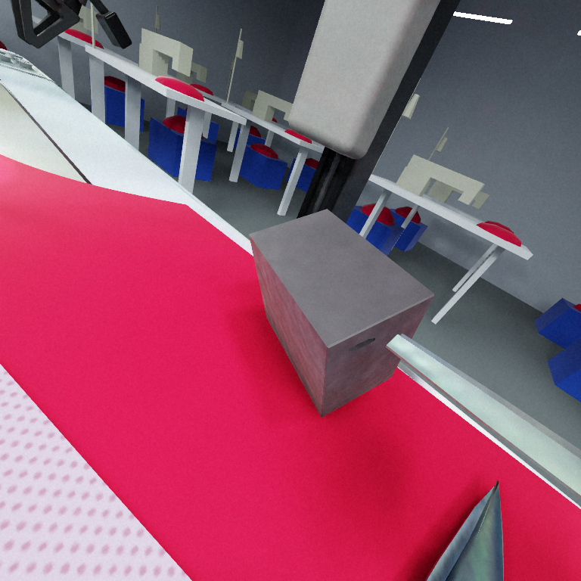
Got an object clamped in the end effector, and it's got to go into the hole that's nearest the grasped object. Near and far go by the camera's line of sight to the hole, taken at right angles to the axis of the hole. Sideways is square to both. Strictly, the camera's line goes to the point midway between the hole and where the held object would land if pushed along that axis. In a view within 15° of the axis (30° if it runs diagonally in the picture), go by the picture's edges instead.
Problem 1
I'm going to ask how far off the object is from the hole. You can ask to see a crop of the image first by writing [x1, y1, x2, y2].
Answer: [270, 240, 540, 510]
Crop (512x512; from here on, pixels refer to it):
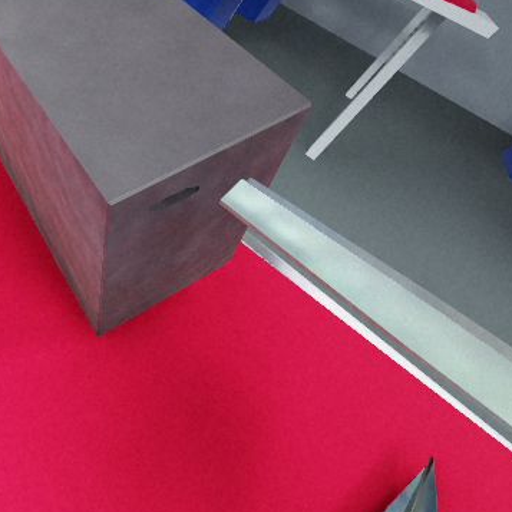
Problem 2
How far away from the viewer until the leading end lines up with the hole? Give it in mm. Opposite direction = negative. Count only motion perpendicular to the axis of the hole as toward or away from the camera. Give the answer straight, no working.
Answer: +5
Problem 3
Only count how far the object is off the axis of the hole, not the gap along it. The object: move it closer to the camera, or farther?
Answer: Farther
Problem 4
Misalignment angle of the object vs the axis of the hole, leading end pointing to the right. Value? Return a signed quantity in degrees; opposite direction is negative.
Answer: -13
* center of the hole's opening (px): (174, 198)
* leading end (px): (233, 188)
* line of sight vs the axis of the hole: 69 deg
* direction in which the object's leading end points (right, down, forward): [-0.66, -0.52, 0.54]
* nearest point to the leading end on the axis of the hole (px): (199, 228)
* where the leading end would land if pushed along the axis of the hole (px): (205, 158)
